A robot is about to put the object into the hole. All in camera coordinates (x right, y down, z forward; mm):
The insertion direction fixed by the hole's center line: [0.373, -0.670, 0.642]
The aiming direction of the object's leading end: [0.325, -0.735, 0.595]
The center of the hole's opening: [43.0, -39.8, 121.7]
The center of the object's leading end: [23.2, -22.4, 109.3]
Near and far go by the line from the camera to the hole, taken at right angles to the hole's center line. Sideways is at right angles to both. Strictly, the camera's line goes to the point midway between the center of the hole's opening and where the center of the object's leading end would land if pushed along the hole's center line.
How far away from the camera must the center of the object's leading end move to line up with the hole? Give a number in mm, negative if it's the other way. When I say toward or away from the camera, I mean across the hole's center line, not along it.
-4
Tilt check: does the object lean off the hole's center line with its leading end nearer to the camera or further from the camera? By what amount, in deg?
4° nearer
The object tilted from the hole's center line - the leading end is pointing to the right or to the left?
left
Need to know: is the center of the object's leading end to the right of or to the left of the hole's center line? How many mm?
10 mm left
